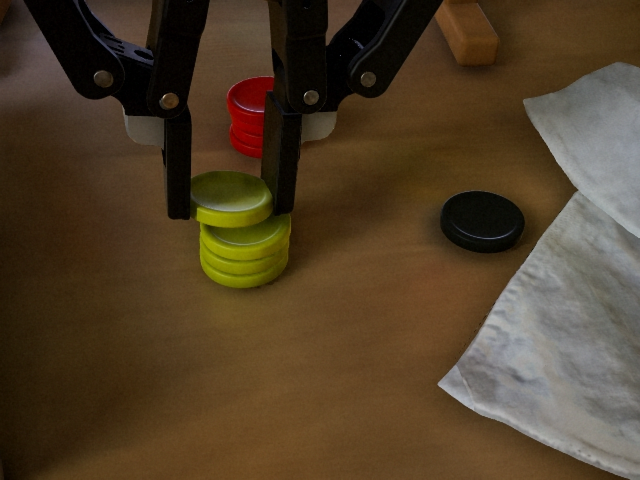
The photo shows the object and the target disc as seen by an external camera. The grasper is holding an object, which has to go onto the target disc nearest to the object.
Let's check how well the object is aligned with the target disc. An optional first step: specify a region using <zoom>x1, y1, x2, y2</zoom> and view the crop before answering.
<zoom>110, 110, 340, 340</zoom>
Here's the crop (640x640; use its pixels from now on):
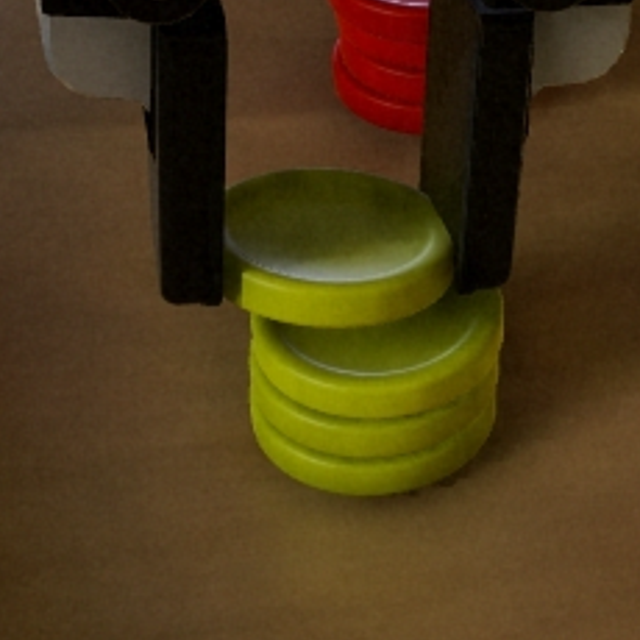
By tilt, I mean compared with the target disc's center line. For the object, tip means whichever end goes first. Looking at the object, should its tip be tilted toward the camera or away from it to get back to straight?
away
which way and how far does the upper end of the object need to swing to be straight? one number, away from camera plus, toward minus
-9°
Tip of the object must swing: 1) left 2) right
2
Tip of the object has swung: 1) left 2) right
1
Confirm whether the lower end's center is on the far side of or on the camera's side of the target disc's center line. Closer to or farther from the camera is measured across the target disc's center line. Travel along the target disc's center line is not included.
Far side
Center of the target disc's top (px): [377, 303]
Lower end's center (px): [327, 264]
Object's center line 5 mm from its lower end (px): [329, 229]
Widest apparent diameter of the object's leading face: 258 px
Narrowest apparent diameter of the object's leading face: 127 px
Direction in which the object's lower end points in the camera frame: [-0.11, 0.84, 0.53]
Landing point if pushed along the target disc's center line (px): [330, 300]
